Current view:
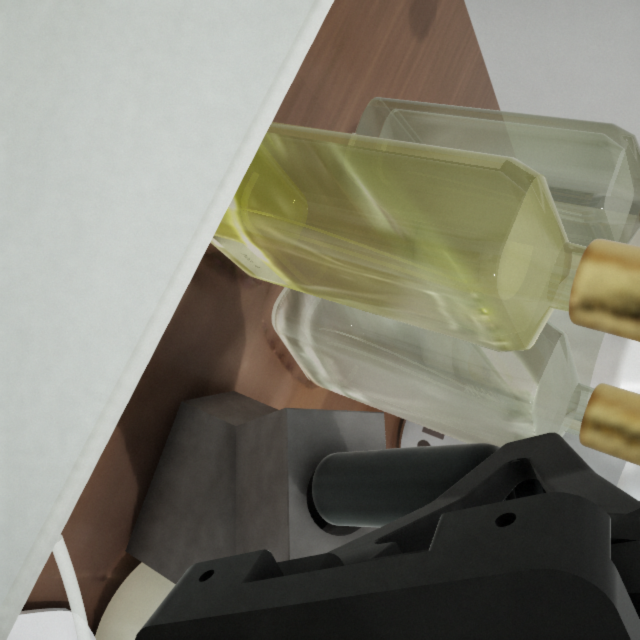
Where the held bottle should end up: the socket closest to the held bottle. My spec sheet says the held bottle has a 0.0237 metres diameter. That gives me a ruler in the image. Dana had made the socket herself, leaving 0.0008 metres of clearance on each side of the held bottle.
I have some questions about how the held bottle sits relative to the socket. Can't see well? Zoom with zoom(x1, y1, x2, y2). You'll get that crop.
zoom(220, 260, 600, 640)
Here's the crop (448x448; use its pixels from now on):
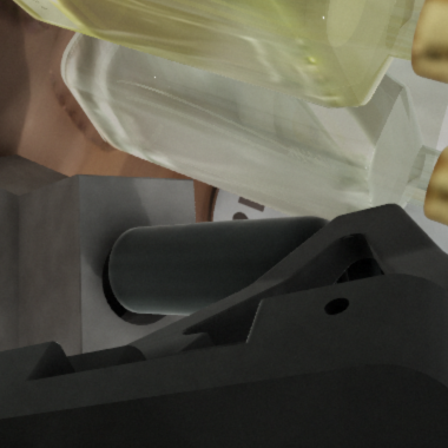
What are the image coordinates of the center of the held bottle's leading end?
(136, 269)
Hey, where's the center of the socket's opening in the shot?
(141, 279)
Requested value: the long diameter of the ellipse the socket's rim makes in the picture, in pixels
91 px
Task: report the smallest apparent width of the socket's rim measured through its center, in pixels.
77 px
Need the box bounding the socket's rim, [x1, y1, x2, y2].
[102, 234, 179, 325]
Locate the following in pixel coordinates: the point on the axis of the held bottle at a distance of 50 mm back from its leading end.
(276, 267)
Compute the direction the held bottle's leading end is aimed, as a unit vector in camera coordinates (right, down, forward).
[-0.65, 0.19, 0.73]
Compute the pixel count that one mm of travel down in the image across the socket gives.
3.6
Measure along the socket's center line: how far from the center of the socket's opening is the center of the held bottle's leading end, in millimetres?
2.6 mm
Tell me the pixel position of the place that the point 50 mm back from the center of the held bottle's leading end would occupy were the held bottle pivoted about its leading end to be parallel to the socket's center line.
(237, 258)
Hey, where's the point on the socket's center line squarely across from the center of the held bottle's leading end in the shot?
(145, 279)
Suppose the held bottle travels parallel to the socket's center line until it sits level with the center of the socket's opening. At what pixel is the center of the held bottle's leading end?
(132, 270)
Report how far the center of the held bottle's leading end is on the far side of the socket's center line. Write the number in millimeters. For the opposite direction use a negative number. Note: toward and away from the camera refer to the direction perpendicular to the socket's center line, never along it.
-2.6
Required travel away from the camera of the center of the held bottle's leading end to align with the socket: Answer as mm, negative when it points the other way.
2.6
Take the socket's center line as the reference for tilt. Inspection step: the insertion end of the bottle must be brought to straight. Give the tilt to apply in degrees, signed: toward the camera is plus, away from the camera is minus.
-14°
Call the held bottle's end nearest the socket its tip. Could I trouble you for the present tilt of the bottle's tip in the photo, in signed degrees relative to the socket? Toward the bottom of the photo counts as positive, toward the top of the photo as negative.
-3°
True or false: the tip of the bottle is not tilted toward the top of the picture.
False
